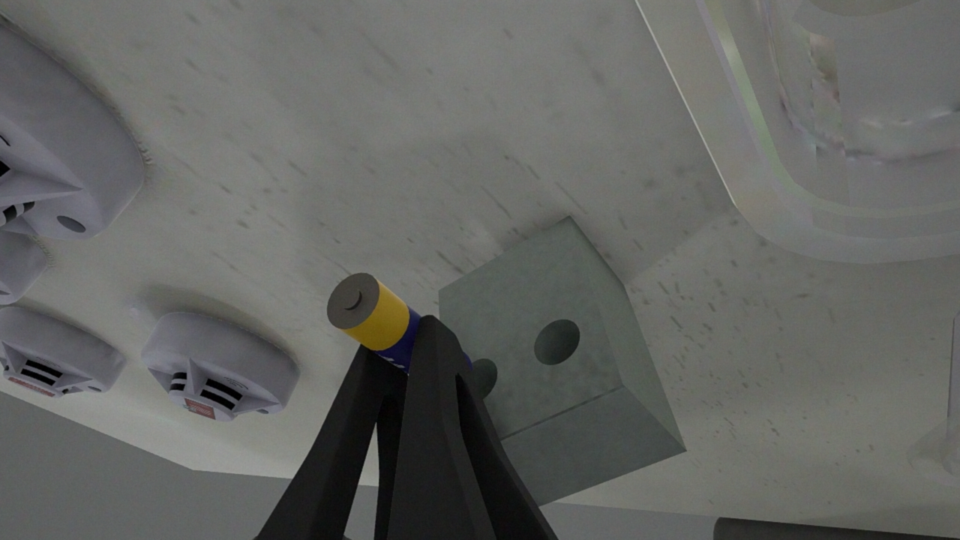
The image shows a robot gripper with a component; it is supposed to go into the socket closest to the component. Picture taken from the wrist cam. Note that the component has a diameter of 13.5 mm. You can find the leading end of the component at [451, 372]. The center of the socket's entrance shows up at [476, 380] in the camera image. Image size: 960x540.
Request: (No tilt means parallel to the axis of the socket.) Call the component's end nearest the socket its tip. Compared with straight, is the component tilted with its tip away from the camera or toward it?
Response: It's tilted with its tip away from the camera.
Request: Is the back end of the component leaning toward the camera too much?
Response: Yes
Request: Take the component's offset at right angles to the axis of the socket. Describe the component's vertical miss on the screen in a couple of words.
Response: Too far down
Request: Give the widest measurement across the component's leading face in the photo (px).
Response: 48 px
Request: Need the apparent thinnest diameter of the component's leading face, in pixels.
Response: 40 px
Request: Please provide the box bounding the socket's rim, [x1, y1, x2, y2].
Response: [457, 358, 497, 403]
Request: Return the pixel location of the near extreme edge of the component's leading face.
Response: [467, 385]
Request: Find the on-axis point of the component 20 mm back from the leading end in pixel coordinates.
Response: [416, 347]
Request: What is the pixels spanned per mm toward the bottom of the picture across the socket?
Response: 3.4
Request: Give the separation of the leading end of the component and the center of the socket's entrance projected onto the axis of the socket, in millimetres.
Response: 10 mm
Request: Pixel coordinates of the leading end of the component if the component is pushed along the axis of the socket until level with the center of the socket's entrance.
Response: [472, 388]
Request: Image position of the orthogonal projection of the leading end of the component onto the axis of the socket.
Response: [456, 364]
